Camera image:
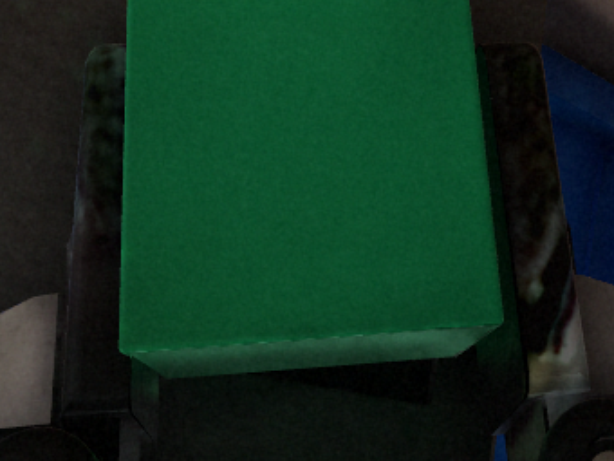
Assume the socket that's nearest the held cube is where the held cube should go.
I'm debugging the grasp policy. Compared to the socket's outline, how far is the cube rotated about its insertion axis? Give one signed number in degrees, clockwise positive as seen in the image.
-14°
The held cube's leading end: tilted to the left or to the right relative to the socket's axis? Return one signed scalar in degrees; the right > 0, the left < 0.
-1
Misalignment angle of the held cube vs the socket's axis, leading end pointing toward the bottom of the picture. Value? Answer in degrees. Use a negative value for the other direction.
0
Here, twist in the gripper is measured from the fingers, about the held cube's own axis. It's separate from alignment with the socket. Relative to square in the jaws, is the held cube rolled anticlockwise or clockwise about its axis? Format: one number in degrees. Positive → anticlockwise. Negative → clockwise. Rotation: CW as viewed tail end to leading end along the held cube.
1
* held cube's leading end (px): (307, 218)
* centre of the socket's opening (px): (305, 219)
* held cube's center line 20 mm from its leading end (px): (307, 183)
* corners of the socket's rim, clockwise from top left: (193, 52), (474, 101), (431, 406), (116, 350)
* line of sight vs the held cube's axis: 11°
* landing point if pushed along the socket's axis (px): (307, 219)
